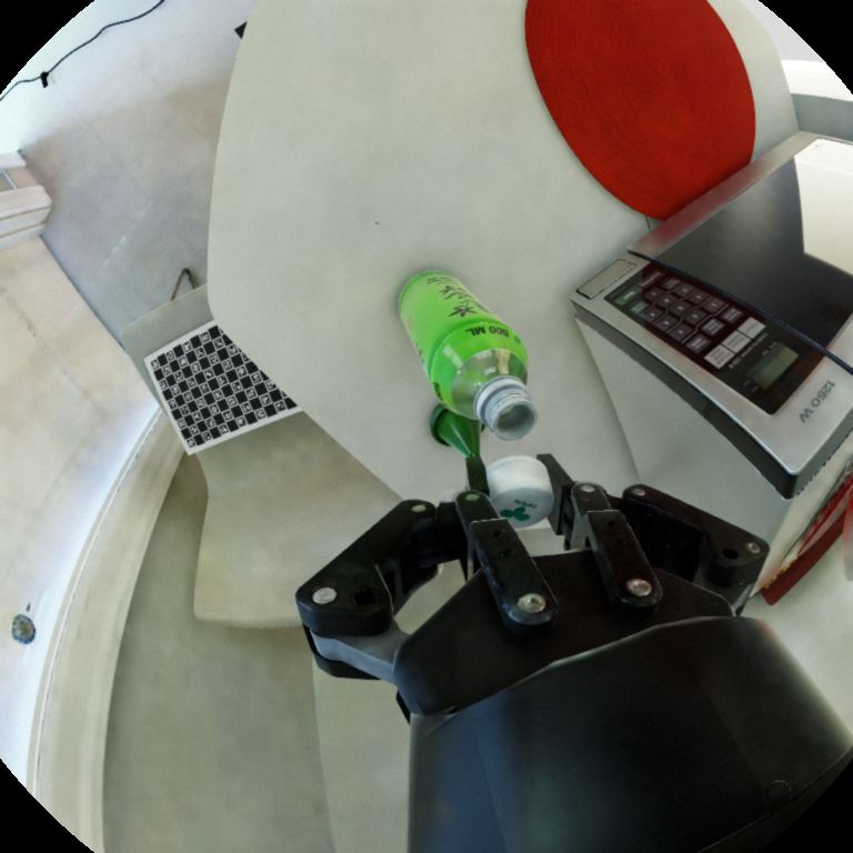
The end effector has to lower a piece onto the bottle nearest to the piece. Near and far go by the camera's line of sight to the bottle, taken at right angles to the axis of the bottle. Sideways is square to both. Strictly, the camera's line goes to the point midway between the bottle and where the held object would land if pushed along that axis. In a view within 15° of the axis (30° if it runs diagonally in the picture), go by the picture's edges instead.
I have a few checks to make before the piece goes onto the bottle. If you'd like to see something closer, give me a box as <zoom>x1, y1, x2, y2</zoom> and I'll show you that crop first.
<zoom>350, 320, 570, 540</zoom>
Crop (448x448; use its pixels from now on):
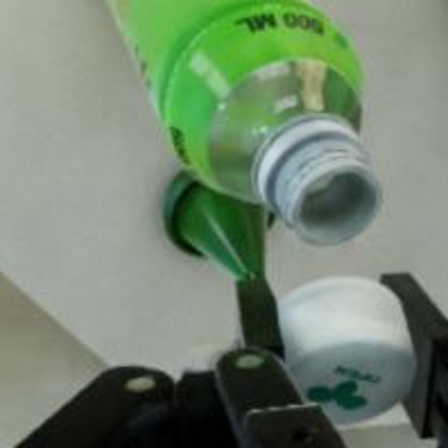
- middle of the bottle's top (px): (338,207)
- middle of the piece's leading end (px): (333,323)
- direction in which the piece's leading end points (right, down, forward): [0.01, -0.64, 0.76]
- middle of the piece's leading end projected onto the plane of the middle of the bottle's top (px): (278,220)
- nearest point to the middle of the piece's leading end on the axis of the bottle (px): (401,305)

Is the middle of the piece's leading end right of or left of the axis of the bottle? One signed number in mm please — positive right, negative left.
-14.6

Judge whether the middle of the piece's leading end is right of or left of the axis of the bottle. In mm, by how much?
14.6 mm left

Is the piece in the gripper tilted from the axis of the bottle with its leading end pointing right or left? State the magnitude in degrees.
13 deg right
